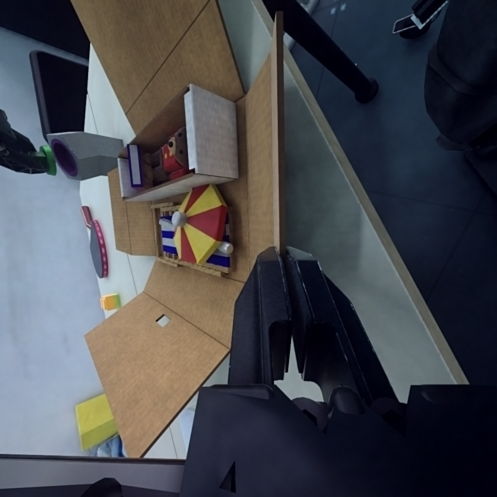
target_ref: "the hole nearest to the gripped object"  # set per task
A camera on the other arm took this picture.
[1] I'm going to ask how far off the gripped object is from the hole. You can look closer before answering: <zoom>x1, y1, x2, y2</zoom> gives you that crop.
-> <zoom>10, 110, 110, 210</zoom>
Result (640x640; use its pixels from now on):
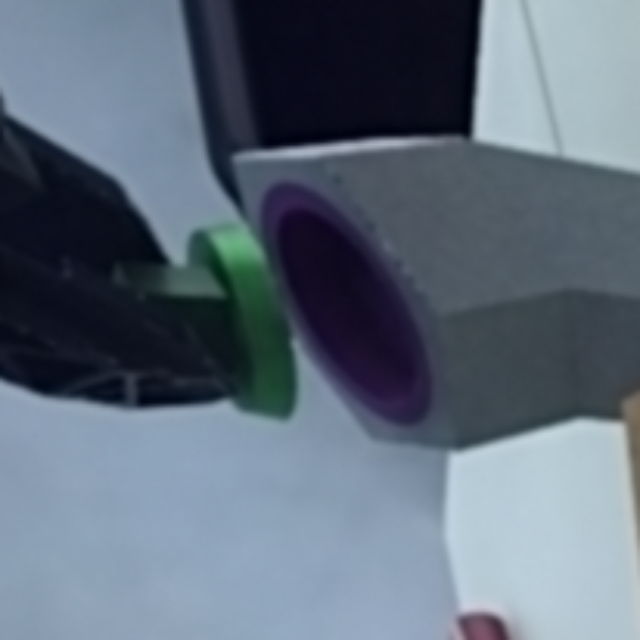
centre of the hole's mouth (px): (346, 309)
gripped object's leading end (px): (262, 324)
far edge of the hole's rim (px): (303, 317)
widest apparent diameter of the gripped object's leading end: 205 px
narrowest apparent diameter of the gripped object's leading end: 55 px
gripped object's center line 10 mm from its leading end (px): (204, 322)
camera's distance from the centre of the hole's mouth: 45.0 cm
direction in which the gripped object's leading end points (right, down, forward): [0.59, -0.25, 0.77]
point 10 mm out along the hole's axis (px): (299, 317)
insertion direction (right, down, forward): [0.45, -0.50, 0.74]
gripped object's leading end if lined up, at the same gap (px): (267, 324)
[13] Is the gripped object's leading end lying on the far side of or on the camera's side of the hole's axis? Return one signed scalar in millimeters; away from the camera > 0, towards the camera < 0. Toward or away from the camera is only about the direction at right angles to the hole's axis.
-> 2.5
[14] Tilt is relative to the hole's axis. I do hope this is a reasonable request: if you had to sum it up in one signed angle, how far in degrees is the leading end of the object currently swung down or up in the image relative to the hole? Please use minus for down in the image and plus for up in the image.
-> -15°
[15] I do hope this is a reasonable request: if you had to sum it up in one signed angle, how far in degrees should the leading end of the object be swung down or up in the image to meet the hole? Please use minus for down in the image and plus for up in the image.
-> +15°
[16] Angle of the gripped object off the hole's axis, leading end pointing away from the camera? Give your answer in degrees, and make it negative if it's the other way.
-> -8
